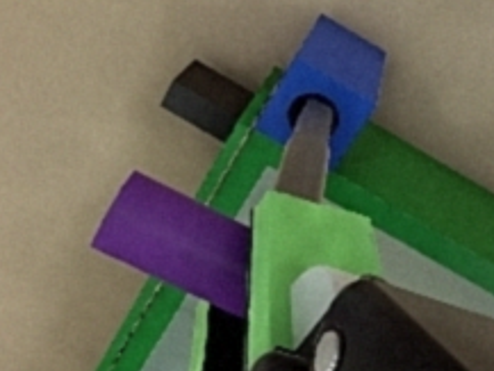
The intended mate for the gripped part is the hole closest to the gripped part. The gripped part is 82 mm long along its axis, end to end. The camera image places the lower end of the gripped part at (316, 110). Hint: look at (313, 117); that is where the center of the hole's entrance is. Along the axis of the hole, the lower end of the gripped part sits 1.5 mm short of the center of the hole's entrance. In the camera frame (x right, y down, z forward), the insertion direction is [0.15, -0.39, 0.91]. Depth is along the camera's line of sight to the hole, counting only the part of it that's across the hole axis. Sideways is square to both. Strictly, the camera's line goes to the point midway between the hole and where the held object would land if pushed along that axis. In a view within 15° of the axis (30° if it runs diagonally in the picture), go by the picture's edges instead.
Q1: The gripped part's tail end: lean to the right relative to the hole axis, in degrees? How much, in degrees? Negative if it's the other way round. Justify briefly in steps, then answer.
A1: Leading end at (316, 110)
30 mm back along its center line: (304, 164)
If it were straight, that would be at (296, 158)
The difference has a component of 9.2 px to the right
At about 3.94 px/mm, that's 9.2 / 3.94 = 2.3 mm
Its tail end leans asin(2.3 / 30) = 4° that way, so its leading end points to the left
Answer: +4

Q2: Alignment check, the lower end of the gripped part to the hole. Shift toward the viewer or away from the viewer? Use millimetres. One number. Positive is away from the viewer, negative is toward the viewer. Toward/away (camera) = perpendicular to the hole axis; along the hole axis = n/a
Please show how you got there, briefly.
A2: Leading end at (316, 110), hole at (313, 117)
Gap along the axis ≈ 1.5 mm
Pushed straight in, it lands at (317, 108)
Its miss has a component of 9.5 px toward the viewer
Scale that way ≈ 2.98 px/mm
Offset = 9.5 / 2.98 = 3.2 mm
Answer: +3.2
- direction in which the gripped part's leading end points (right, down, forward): [0.09, -0.44, 0.90]
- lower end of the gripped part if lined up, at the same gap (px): (312, 119)
